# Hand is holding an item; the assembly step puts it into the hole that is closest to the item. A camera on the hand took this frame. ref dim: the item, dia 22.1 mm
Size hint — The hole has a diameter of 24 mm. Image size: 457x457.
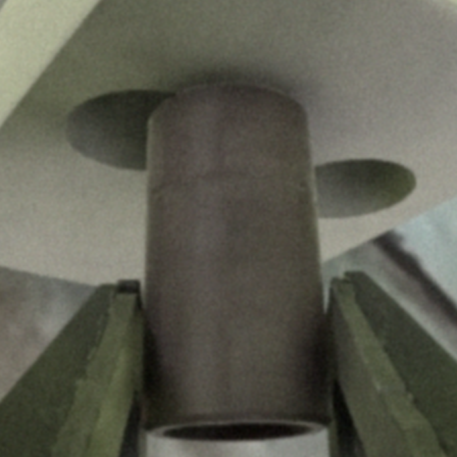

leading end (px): (228, 121)
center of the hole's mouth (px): (145, 134)
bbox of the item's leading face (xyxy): [148, 77, 308, 158]
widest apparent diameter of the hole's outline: 166 px
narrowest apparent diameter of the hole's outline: 81 px
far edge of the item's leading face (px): (225, 158)
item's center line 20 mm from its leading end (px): (232, 257)
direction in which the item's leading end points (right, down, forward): [-0.02, -0.82, 0.58]
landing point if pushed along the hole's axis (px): (228, 113)
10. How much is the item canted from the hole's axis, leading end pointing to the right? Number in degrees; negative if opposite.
0
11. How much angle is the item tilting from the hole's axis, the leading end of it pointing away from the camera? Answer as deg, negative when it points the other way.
0
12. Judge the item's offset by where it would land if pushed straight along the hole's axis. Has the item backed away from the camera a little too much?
No
